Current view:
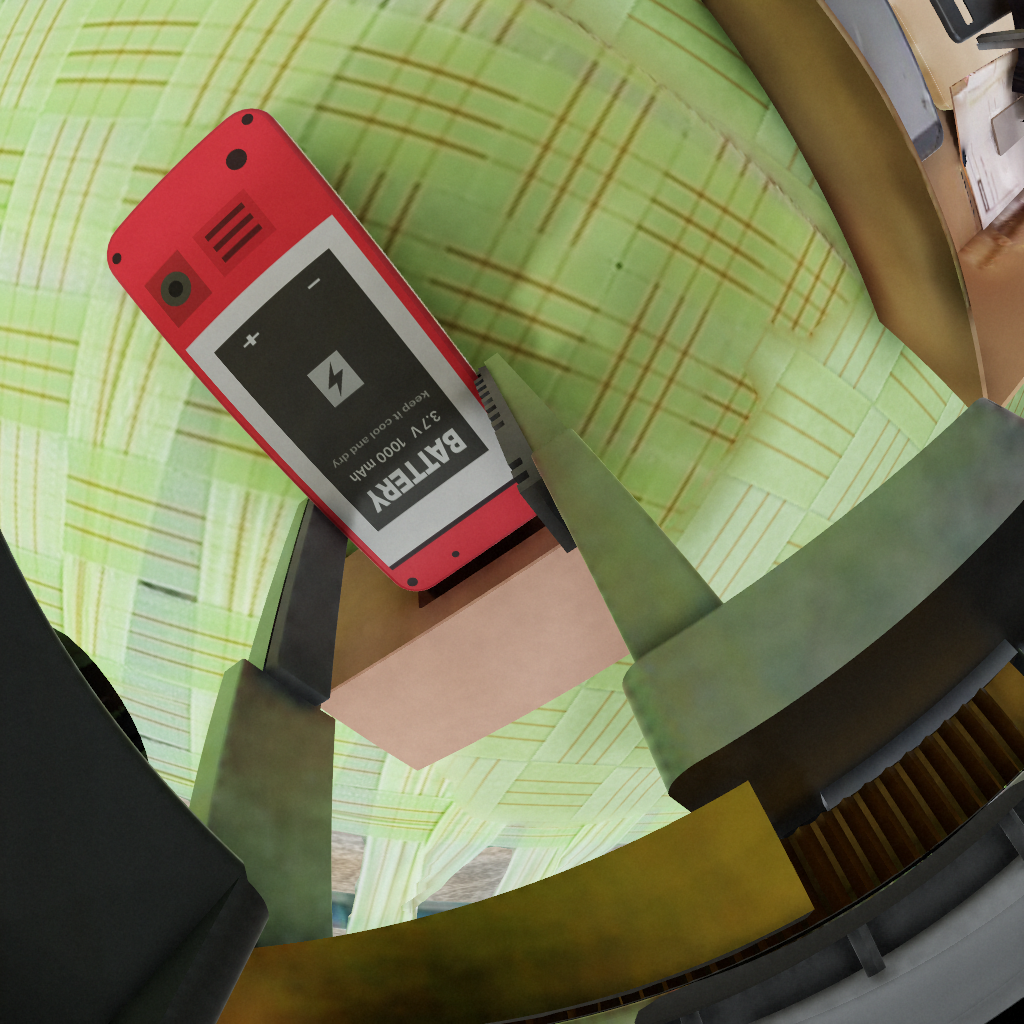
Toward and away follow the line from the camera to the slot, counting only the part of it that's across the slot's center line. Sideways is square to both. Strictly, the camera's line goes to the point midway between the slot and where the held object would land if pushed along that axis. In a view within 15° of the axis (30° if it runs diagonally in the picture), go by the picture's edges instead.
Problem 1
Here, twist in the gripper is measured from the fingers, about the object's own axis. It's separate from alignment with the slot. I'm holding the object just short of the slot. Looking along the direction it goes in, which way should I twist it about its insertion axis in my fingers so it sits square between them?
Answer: Clockwise
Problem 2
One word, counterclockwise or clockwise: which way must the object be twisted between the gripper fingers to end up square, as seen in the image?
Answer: clockwise
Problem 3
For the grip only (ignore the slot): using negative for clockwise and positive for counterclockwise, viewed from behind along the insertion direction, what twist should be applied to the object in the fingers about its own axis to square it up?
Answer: -2°
